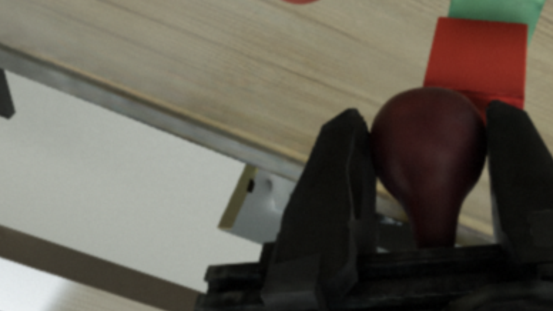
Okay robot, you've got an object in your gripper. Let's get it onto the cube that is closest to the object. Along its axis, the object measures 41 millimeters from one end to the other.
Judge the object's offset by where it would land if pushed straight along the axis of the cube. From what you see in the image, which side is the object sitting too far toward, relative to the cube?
The left
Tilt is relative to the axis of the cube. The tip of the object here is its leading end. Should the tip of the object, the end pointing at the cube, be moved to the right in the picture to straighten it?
Yes
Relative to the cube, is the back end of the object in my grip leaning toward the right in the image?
Yes
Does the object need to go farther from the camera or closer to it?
Farther from the camera, by 6.9 mm.
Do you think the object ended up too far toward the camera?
Yes
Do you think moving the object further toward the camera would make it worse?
Yes
